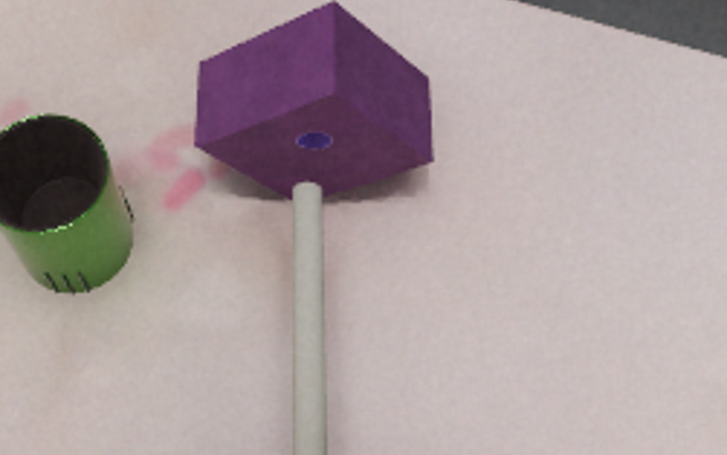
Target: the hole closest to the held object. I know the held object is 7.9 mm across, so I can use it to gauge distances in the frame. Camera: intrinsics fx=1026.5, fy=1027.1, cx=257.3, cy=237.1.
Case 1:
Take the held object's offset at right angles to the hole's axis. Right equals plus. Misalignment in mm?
-1.9 mm
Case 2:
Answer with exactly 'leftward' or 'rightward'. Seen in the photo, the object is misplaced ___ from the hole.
leftward
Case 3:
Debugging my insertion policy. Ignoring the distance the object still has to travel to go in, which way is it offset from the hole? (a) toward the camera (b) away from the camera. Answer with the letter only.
b
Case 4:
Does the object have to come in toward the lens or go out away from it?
in
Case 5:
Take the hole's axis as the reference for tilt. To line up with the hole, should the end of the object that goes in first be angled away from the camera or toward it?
toward
